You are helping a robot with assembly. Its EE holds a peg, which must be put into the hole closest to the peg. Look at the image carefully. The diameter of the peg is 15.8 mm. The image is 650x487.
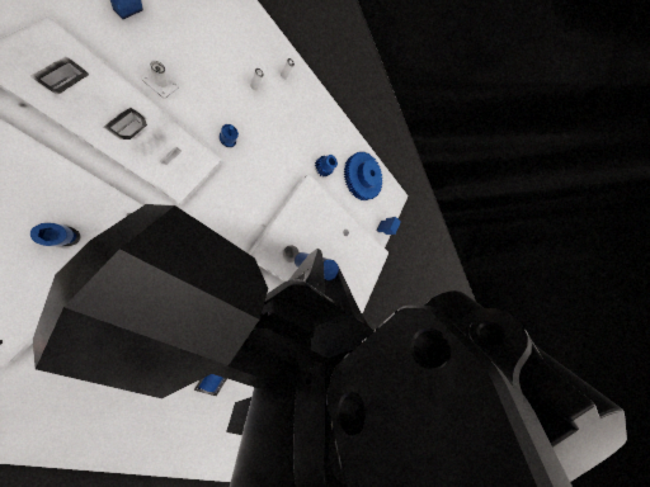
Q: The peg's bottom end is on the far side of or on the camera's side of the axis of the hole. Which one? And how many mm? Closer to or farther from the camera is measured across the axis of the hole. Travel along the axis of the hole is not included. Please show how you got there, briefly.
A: Leading end at [302, 260], hole at [291, 253]
Gap along the axis ≈ 13.2 mm
Pushed straight in, it lands at [296, 259]
Its miss has a component of 5.1 px away from the camera
Scale that way ≈ 0.93 px/mm
Offset = 5.1 / 0.93 = 5.5 mm
Final answer: Far side, 5.5 mm
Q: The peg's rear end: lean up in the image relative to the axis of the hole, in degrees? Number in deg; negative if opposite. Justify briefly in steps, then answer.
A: Leading end at [302, 260]
30 mm back along its center line: [317, 265]
If it were straight, that would be at [318, 261]
The difference has a component of 4.0 px down in the image
At about 1.23 px/mm, that's 4.0 / 1.23 = 3.3 mm
Its rear end leans asin(3.3 / 30) = 6° that way, so its leading end points up in the image
Final answer: -6
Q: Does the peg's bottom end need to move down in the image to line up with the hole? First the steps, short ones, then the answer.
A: Leading end at [302, 260], hole at [291, 253]
Gap along the axis ≈ 13.2 mm
Pushed straight in, it lands at [296, 259]
Its miss has a component of 5.9 px down in the image
Scale that way ≈ 1.01 px/mm
Offset = 5.9 / 1.01 = 5.8 mm
Final answer: No
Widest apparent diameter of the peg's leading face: 17 px
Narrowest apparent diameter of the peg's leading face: 15 px
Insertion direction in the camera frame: [-0.54, 0.03, 0.84]
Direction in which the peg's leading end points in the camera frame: [-0.51, -0.07, 0.86]
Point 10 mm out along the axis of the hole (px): [295, 253]
